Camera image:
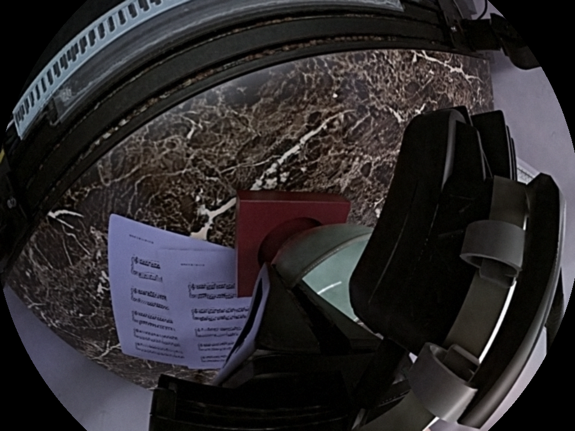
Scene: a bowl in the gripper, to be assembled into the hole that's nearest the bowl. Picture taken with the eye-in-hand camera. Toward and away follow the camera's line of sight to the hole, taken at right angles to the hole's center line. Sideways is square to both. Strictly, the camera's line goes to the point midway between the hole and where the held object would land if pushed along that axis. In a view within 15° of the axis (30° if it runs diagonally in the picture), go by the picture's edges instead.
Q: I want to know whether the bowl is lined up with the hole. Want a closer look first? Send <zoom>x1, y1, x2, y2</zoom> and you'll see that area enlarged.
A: <zoom>220, 140, 380, 300</zoom>
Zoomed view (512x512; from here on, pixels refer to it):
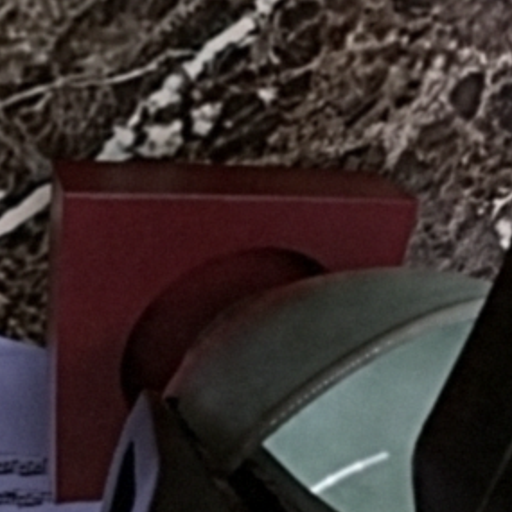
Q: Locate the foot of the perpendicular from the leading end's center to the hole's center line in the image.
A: x=254, y=382
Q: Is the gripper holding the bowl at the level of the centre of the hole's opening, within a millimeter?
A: No
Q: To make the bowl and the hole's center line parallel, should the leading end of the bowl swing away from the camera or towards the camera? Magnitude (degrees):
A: Away, 4°
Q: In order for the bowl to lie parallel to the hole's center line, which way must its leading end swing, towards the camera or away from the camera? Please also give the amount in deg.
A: Away, 4°
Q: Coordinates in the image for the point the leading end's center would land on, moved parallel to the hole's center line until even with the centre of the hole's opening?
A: x=250, y=351
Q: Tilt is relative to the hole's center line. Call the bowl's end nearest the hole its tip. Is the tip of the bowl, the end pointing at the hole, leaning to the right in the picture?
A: No
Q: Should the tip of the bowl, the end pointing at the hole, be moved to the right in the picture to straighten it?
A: Yes
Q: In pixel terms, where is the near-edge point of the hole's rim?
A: x=183, y=271
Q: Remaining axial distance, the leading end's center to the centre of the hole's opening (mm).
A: 10.9 mm
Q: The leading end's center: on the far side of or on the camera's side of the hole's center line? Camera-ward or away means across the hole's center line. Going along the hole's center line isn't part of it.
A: Camera's side
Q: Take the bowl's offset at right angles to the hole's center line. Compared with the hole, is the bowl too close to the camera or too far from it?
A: Too close
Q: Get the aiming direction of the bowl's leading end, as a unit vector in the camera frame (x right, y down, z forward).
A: [-0.40, -0.44, 0.81]
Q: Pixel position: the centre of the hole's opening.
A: x=241, y=360
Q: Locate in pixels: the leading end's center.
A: x=264, y=372
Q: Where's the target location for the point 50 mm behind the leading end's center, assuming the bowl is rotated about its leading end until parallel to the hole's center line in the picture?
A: x=346, y=493
